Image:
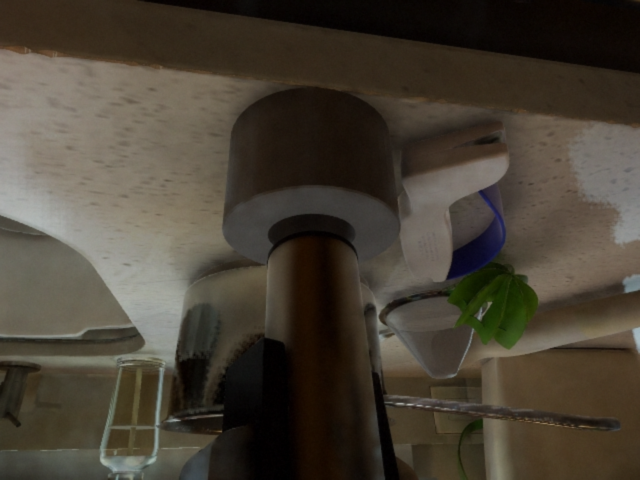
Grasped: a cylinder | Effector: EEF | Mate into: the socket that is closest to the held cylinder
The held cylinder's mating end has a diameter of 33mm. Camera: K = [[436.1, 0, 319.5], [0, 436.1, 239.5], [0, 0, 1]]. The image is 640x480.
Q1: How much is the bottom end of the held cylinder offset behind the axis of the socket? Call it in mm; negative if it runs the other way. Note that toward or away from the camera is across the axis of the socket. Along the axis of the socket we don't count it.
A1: -17.6
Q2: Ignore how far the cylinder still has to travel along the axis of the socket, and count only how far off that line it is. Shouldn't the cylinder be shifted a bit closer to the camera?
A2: No
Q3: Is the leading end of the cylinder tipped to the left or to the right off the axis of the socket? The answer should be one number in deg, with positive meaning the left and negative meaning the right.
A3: +1
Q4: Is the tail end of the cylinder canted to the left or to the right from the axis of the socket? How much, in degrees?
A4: 1 deg right
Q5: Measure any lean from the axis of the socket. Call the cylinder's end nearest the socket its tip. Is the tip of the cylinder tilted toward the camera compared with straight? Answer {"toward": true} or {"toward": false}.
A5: {"toward": false}
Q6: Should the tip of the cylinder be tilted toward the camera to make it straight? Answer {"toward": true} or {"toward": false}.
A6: {"toward": true}
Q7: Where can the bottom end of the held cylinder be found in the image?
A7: x=312, y=260
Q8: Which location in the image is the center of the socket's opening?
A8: x=311, y=236
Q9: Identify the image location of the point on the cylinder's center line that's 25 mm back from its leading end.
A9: x=315, y=321
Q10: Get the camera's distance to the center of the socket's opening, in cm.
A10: 18.2 cm
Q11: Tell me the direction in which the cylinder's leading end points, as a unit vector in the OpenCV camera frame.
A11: [-0.04, -0.76, 0.65]
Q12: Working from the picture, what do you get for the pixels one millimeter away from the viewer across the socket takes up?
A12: 1.1
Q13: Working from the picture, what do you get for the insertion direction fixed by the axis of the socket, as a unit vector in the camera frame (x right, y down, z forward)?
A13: [-0.02, -0.89, 0.46]
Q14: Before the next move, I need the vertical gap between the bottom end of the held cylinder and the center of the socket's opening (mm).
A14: 19.2
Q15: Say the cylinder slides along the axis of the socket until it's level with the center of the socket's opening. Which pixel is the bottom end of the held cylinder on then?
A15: x=311, y=214
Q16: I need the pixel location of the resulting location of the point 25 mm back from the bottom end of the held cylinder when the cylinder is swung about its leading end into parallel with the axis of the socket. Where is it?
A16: x=313, y=328
